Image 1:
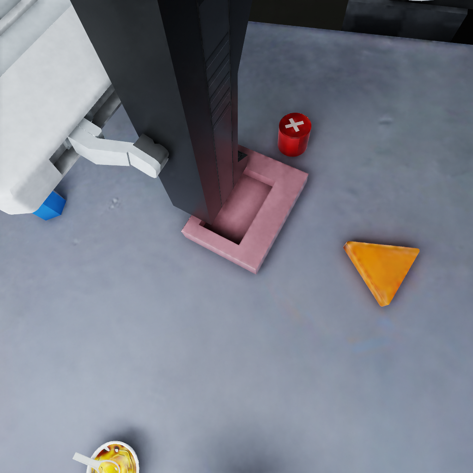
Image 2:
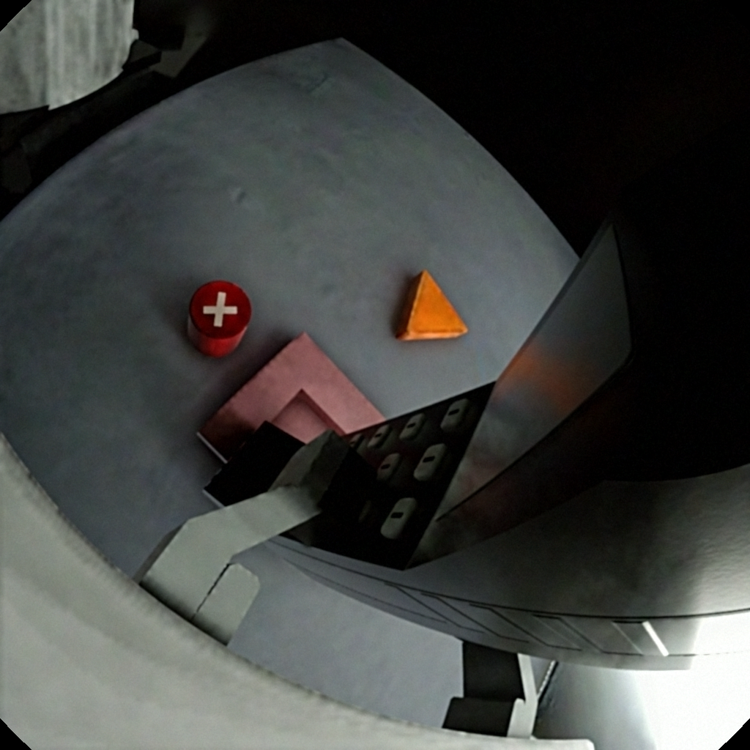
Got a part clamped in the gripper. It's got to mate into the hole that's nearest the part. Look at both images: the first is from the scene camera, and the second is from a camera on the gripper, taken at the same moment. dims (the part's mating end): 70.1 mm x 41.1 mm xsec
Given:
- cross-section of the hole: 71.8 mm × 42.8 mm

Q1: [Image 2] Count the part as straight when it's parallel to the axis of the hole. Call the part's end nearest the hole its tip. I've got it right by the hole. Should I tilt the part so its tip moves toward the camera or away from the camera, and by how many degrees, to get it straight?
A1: Tip away from the camera, 2.1°

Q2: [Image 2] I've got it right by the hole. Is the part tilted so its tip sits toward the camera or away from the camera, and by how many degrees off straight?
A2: Tip toward the camera, 2.1°

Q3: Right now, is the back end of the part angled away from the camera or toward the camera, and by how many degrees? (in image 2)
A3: Away from the camera, 2.1 degrees

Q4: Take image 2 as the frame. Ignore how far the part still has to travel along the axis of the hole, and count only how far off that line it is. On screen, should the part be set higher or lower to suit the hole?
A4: higher

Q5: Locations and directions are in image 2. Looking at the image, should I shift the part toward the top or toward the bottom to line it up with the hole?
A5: Shift it toward the top of the image.

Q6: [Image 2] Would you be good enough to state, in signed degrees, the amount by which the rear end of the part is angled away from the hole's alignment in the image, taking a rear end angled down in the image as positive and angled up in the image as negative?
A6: -4.9°

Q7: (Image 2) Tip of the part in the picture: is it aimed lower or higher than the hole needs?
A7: lower

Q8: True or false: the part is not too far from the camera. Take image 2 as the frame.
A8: True

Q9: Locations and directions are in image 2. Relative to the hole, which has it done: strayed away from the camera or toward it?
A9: toward
